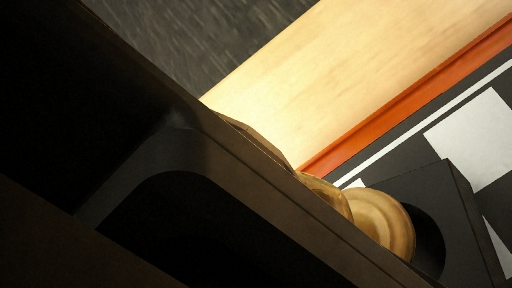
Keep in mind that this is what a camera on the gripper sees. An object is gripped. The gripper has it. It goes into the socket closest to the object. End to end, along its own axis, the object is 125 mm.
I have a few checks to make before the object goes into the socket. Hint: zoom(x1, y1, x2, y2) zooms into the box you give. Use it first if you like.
zoom(270, 98, 460, 288)
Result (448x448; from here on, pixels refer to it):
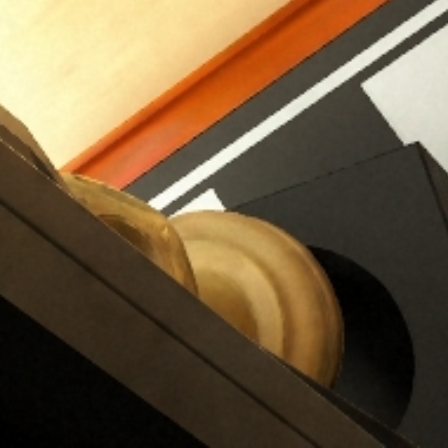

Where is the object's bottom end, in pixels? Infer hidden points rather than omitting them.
[225, 334]

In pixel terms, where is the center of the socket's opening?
[291, 361]

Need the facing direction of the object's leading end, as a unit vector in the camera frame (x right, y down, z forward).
[0.53, 0.21, 0.82]

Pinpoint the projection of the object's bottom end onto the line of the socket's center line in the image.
[224, 335]

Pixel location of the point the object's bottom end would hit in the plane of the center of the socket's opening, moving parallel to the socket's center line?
[292, 361]

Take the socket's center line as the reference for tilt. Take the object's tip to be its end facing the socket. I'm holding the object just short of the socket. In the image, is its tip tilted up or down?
Up

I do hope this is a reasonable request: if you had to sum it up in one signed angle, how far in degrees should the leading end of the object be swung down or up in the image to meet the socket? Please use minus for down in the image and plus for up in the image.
-4°
